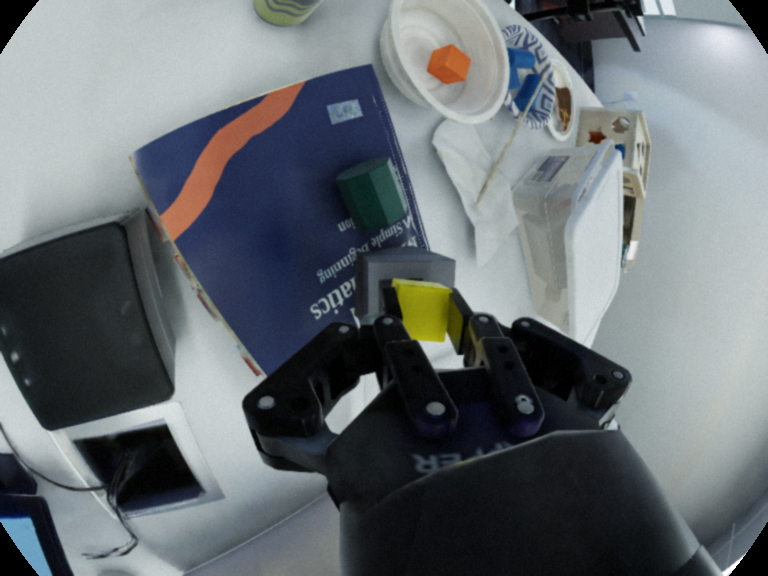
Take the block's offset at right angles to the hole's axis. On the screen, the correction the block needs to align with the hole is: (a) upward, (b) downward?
(b) downward

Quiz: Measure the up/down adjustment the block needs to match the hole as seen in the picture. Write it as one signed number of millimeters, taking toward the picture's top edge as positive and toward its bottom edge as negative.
-3.2 mm

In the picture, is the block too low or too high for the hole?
It's too high in the picture.

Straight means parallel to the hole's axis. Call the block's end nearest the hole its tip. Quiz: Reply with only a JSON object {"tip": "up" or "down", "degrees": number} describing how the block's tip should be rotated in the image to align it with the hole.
{"tip": "up", "degrees": 5.9}

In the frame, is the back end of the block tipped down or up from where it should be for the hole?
up

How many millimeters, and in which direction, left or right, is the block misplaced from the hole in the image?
3.6 mm, right

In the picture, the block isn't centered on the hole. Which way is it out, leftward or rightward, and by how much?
Rightward, 3.6 mm

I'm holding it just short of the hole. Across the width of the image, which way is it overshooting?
To the right.

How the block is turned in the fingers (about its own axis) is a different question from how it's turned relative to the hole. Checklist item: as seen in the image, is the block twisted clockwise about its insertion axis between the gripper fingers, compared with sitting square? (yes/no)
Yes

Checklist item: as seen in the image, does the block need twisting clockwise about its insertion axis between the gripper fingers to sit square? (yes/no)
No

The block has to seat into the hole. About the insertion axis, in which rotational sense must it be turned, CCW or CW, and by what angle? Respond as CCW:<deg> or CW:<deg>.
CCW:7.1

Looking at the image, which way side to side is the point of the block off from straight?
Right

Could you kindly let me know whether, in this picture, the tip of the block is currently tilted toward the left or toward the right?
The tip is tilted toward the right.
